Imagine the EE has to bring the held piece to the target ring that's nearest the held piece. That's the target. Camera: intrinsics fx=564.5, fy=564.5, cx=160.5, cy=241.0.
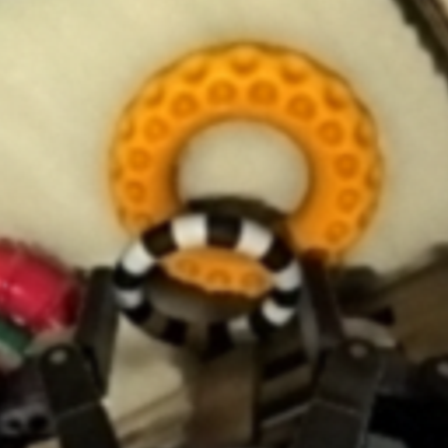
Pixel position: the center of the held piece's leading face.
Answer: (205, 276)

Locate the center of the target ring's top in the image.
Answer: (238, 197)

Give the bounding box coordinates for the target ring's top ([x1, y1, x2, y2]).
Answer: [118, 75, 367, 295]

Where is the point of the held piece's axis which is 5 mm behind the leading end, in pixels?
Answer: (206, 288)

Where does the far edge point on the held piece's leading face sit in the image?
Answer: (198, 330)

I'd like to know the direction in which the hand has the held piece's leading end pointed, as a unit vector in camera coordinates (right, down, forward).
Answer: [0.04, -0.70, 0.72]

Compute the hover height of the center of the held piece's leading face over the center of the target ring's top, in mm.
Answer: 8.1 mm

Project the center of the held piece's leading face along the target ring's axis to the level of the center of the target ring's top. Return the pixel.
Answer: (208, 262)

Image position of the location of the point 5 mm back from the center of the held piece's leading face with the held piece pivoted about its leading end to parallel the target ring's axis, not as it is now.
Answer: (204, 286)

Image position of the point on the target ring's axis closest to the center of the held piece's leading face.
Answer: (237, 210)

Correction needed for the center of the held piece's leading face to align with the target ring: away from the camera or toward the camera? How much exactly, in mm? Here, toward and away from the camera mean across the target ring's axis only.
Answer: toward, 26.3 mm

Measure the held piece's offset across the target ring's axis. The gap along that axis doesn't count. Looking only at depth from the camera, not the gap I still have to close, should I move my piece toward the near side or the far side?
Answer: Toward the near side.

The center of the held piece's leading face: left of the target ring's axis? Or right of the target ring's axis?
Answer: left

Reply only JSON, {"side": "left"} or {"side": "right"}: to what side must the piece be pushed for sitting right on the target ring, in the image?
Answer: {"side": "right"}

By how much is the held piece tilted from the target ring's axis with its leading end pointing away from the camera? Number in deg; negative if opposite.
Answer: -11

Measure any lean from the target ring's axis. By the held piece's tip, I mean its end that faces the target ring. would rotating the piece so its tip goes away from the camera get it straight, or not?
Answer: yes

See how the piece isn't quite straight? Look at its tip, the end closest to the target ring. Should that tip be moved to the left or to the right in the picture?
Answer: Right

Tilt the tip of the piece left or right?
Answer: Right
